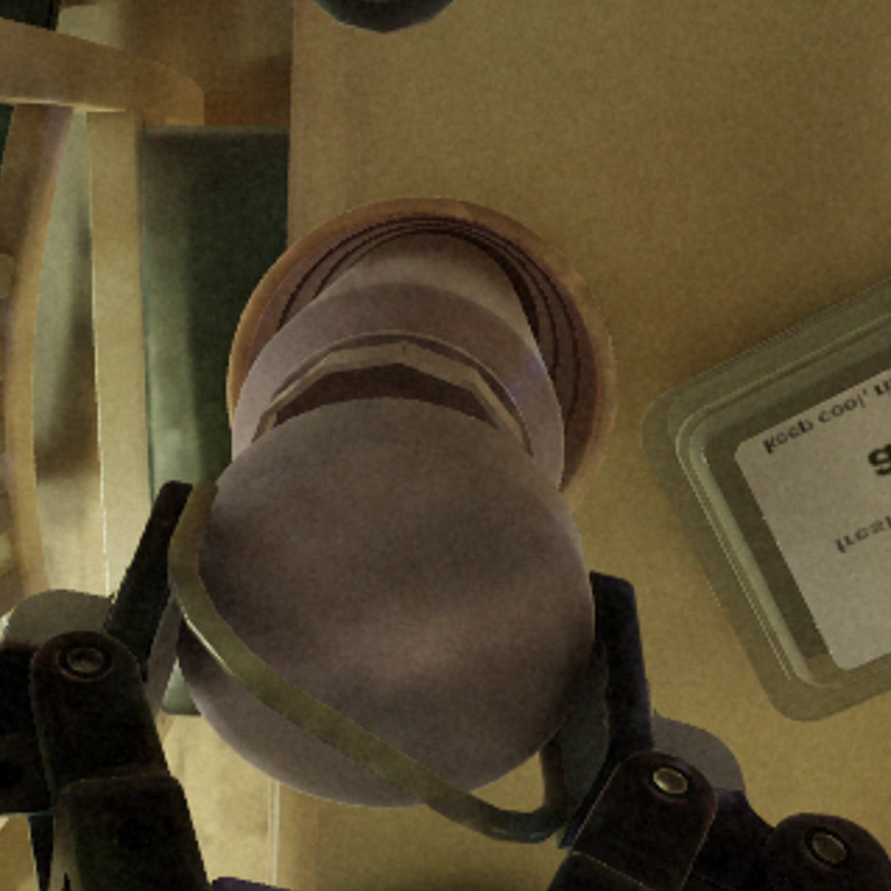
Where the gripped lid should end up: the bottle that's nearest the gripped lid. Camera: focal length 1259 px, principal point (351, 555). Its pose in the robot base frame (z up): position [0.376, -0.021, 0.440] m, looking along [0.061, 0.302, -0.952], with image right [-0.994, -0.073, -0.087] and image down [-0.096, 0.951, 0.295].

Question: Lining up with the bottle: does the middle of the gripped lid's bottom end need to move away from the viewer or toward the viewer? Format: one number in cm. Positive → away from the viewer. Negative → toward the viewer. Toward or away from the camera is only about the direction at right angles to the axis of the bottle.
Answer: -0.2
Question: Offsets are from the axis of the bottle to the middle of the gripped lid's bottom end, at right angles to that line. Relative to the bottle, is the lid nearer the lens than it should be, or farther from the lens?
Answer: Farther
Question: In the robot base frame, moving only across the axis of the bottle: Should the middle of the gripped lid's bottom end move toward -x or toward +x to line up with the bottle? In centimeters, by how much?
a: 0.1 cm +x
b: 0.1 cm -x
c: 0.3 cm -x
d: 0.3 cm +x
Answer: d
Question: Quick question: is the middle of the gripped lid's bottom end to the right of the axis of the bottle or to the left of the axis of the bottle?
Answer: right
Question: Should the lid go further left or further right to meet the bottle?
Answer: left
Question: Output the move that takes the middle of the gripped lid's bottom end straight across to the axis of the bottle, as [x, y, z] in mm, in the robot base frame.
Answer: [2.8, -2.4, 0.0]
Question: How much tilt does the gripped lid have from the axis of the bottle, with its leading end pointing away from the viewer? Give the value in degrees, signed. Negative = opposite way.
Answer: -9
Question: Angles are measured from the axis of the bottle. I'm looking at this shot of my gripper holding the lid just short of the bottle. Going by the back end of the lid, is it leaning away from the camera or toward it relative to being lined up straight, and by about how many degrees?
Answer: Away from the camera, 9°
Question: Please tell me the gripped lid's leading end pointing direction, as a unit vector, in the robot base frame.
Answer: [0.04, -0.17, -0.99]
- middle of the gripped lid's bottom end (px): (385, 582)
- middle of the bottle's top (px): (383, 503)
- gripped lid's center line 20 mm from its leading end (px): (380, 650)
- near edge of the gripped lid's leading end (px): (428, 400)
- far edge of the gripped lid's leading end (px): (347, 740)
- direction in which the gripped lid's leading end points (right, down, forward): [0.06, -0.45, 0.89]
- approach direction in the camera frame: [0.09, -0.30, 0.95]
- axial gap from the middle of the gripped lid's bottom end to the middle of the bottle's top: 3.7 cm
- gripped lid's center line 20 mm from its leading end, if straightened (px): (376, 628)
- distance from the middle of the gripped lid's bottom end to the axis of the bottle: 0.4 cm
